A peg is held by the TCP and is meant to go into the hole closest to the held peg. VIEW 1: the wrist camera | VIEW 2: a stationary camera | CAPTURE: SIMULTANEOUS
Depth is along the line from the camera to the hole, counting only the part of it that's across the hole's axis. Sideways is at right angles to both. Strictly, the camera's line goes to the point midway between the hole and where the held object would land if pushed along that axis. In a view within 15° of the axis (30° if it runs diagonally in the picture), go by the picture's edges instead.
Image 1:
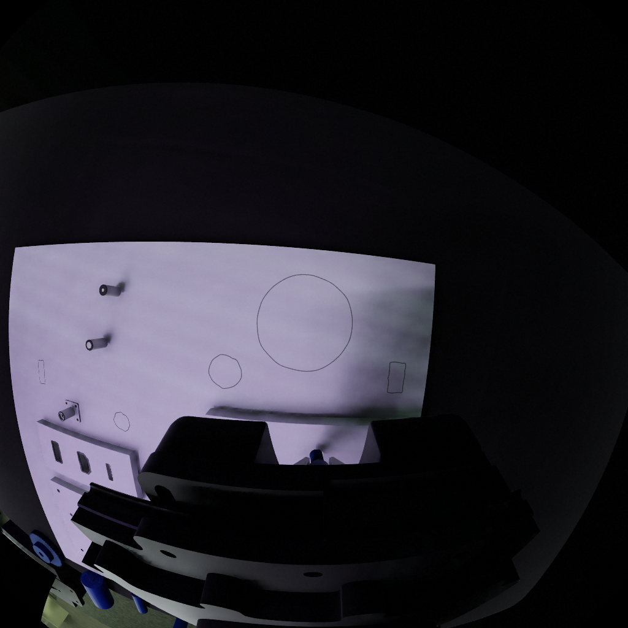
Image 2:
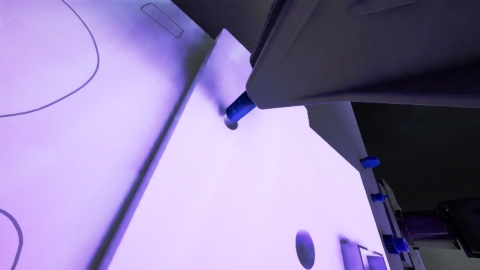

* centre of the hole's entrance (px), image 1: (316,455)
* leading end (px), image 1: (316,454)
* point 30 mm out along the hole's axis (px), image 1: (320,479)
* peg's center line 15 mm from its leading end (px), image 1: (318,464)
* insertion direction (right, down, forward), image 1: [-0.07, -0.01, 1.00]
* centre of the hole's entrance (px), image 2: (231,121)
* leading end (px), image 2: (232,114)
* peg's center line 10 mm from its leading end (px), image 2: (245,103)
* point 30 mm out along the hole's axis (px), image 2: (279,87)
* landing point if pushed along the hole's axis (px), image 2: (225,119)
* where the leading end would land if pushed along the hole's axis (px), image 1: (315,451)

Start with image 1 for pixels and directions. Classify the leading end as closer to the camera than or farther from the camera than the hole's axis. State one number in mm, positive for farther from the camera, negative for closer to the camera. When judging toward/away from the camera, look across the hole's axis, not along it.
-3

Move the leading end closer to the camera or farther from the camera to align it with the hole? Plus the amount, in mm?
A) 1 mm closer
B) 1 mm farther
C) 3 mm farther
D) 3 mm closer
C

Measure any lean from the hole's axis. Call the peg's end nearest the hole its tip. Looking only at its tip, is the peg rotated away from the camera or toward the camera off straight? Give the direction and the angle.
Away from the camera, 4.3°

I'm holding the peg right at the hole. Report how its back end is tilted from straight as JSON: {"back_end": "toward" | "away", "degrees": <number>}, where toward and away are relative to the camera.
{"back_end": "toward", "degrees": 4.3}

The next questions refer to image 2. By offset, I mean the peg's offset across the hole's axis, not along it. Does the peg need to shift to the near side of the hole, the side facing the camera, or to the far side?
far

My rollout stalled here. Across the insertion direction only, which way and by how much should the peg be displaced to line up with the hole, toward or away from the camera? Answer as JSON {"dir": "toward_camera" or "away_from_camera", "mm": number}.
{"dir": "away_from_camera", "mm": 2}
